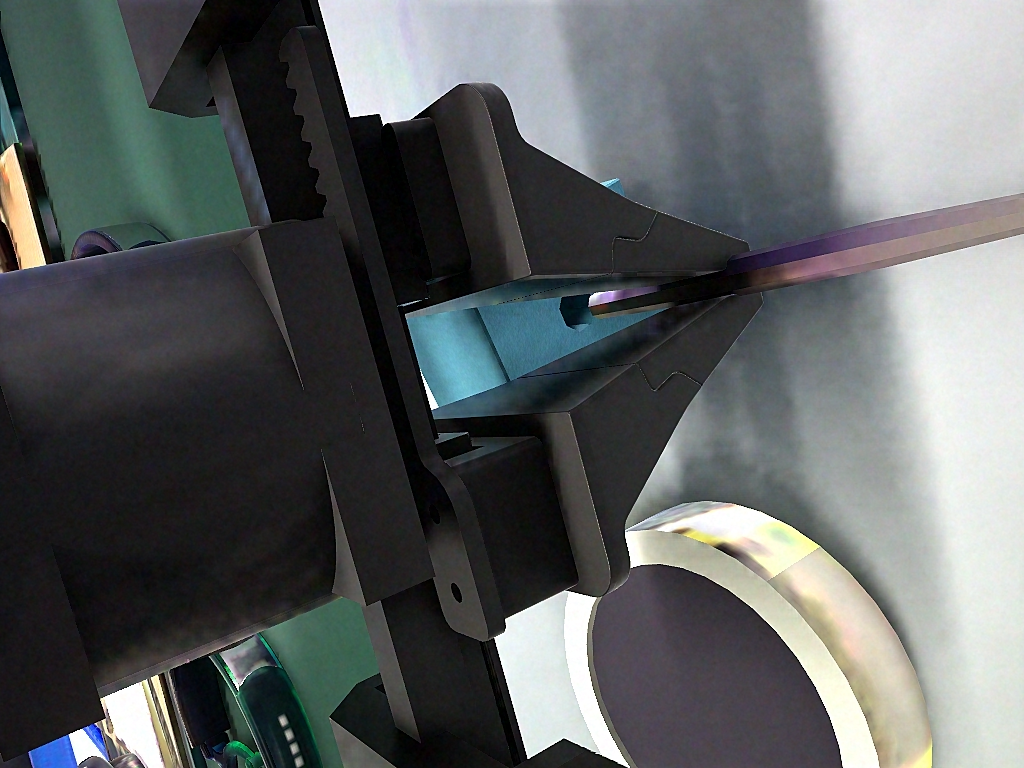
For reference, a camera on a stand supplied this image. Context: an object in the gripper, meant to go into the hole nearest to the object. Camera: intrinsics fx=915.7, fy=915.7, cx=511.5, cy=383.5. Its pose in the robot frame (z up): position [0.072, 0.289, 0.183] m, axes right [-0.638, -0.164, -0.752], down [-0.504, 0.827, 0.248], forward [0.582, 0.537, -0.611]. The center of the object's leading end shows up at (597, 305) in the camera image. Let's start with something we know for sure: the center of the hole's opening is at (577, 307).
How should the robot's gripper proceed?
Tilt the object's tail end 4° down in the image, pivoting on its leading end. Then push it straight in.
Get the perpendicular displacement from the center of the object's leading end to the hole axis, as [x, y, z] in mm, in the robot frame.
[0.1, -0.2, -0.2]
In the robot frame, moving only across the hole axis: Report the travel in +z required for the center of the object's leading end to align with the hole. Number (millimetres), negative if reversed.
-0.2
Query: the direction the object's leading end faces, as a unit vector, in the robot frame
[0.81, 0.59, 0.03]
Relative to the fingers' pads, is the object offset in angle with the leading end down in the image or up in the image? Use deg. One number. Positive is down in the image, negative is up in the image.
-1
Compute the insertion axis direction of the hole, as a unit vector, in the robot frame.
[0.84, 0.54, 0.00]
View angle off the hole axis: 43°
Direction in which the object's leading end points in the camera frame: [-0.63, 0.09, 0.77]
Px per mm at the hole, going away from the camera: 3.2
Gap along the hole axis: 6.8 mm
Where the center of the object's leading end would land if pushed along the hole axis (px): (577, 308)
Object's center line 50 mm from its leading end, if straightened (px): (789, 281)
